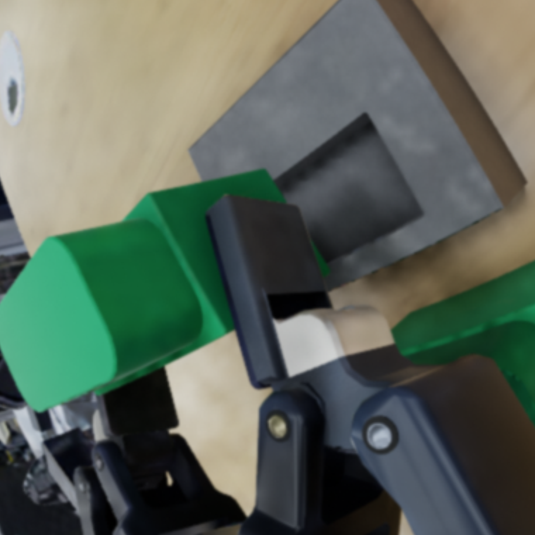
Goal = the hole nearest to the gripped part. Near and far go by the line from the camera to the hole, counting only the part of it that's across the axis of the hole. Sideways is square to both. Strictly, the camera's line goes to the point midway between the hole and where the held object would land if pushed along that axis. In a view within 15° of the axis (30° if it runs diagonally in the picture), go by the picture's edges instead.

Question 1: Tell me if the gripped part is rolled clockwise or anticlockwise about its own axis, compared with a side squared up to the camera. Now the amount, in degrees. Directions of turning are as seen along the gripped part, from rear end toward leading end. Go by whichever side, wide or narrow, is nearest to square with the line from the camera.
9 deg anticlockwise
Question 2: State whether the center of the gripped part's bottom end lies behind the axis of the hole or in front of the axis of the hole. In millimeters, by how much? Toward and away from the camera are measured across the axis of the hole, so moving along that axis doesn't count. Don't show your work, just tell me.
13 mm behind
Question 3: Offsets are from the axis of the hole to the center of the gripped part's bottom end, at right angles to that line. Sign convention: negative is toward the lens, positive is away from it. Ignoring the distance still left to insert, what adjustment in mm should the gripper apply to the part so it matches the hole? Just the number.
-13
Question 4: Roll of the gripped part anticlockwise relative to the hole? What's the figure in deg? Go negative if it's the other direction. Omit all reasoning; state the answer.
6
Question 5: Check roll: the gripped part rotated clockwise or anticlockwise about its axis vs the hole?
Anticlockwise
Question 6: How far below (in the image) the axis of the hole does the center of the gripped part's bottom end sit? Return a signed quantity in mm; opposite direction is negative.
6
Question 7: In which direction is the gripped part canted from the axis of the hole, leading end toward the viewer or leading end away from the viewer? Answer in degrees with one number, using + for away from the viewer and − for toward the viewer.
8
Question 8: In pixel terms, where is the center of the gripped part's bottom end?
(224,272)
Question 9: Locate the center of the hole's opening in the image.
(318,211)
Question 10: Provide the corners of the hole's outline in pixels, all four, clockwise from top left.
(238,204), (366,110), (425,215), (279,287)
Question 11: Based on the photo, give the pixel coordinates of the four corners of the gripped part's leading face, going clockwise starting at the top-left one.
(147,268), (265,166), (332,271), (192,351)
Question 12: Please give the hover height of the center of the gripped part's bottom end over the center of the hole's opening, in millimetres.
32
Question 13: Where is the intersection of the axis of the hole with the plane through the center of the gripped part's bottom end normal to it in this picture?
(243,241)
